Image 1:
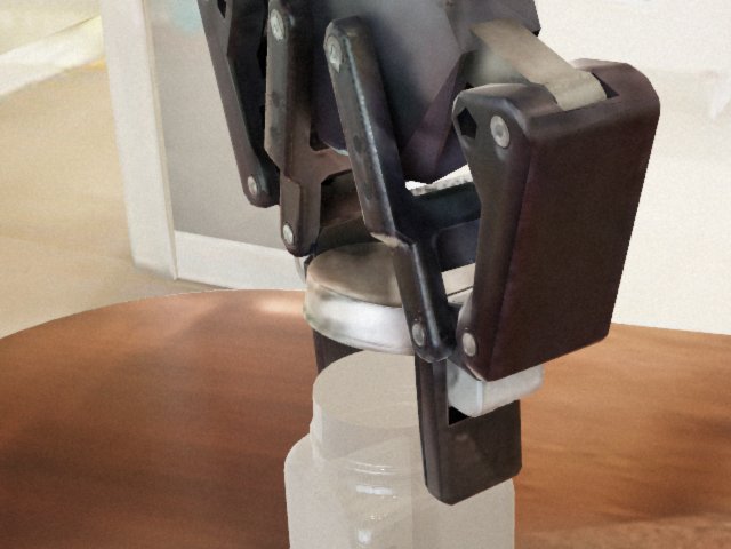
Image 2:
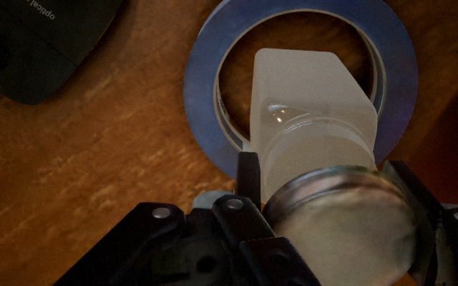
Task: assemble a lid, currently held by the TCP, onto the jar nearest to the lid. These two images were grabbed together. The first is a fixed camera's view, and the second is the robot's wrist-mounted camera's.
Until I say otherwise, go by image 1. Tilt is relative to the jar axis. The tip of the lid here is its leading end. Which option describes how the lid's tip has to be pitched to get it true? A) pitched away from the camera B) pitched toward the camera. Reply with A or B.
A
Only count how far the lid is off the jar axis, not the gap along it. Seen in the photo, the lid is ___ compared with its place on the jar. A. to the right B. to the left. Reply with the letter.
A
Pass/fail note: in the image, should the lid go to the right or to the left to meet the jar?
To the left
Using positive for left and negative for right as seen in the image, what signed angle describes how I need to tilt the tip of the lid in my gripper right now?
-6°
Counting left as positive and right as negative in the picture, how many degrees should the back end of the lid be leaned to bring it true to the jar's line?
6°
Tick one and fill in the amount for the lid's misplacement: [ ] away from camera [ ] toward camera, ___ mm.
Away from camera, 3.9 mm
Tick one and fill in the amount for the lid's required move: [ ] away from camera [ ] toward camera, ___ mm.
Toward camera, 3.9 mm
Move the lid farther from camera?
No
